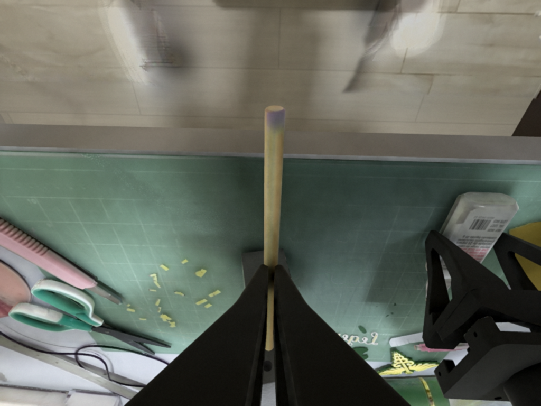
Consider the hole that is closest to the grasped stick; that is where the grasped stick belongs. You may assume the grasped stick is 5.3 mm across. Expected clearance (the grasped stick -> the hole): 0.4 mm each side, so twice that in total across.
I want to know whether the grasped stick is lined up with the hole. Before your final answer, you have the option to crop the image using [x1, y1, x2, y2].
[230, 306, 330, 406]
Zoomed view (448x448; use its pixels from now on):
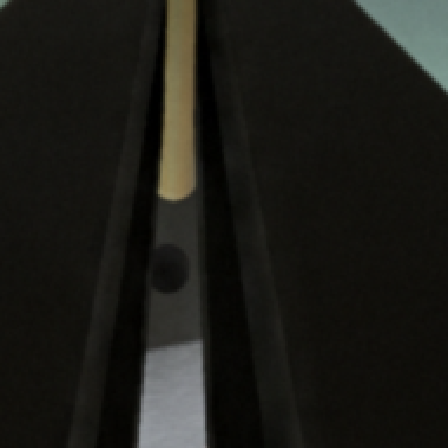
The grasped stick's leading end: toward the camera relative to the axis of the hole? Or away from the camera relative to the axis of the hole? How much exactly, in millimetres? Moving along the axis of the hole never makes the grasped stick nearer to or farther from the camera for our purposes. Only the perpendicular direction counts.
1.9 mm toward
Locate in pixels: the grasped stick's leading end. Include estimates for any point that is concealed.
(173, 179)
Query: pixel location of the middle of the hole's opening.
(167, 268)
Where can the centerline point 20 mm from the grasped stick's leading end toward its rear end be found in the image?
(176, 90)
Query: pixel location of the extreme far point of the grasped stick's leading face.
(174, 156)
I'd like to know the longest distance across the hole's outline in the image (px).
50
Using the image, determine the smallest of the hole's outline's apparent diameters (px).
46
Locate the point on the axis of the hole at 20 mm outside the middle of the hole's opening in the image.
(168, 198)
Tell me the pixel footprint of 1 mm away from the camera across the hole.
8.0
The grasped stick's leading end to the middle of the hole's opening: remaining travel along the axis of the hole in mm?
29.2 mm
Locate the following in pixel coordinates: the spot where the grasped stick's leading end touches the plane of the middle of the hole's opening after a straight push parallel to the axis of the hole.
(172, 283)
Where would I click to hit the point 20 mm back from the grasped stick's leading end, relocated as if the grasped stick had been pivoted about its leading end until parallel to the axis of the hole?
(175, 91)
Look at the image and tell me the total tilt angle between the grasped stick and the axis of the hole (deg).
0
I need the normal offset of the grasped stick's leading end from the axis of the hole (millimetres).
2.0
